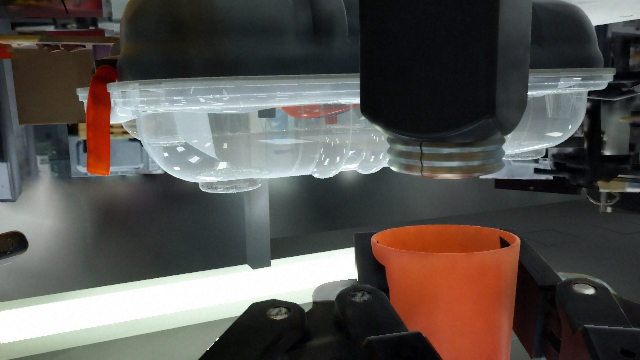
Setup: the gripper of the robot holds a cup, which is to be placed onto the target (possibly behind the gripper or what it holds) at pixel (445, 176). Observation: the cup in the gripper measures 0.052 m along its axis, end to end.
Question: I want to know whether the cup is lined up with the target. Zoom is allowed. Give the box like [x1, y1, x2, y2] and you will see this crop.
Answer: [310, 50, 620, 360]
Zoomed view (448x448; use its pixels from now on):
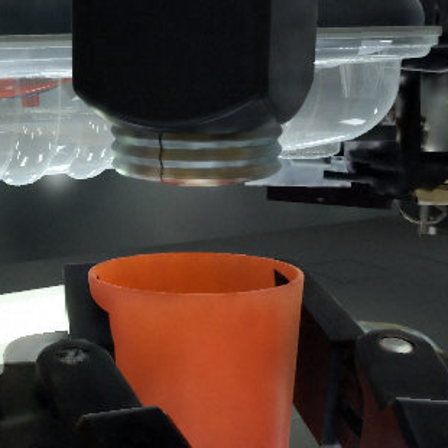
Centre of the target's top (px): [196, 182]
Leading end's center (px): [192, 268]

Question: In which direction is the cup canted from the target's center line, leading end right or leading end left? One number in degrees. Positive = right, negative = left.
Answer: -3

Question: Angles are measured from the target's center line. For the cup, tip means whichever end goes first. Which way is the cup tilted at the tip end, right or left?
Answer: Left
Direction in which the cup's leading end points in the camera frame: [-0.05, -1.00, -0.08]

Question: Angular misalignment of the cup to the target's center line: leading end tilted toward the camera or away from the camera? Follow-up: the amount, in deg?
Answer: Away, 4°
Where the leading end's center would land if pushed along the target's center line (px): [194, 181]
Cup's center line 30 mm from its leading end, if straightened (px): [190, 413]
